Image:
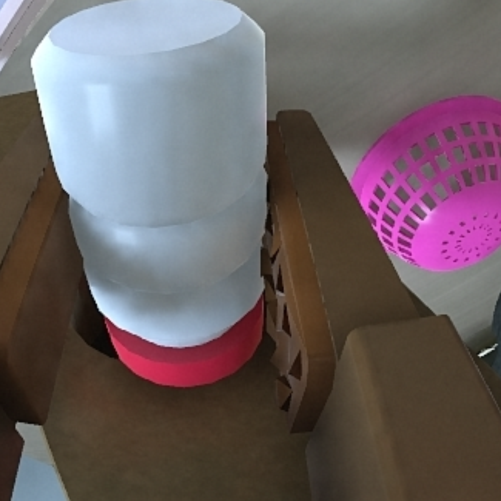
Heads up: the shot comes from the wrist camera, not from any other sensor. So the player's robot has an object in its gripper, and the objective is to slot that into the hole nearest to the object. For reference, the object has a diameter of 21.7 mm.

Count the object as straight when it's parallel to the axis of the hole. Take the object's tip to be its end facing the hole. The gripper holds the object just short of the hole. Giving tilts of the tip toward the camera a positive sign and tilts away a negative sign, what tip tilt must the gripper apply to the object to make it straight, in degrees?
-5.7°
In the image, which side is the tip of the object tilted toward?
Right
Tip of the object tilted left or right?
Right
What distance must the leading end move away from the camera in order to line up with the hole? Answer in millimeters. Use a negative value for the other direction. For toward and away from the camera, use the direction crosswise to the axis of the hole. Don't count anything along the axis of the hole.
9.0
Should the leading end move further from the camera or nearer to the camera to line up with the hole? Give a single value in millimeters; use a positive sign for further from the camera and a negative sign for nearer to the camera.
9.0
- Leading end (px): (187,328)
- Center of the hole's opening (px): (143,296)
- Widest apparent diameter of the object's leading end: 151 px
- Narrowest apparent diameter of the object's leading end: 114 px
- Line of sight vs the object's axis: 37.7°
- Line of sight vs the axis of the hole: 35.9°
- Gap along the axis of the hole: 4.2 mm
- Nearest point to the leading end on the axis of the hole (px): (142,280)
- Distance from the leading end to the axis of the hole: 11.0 mm
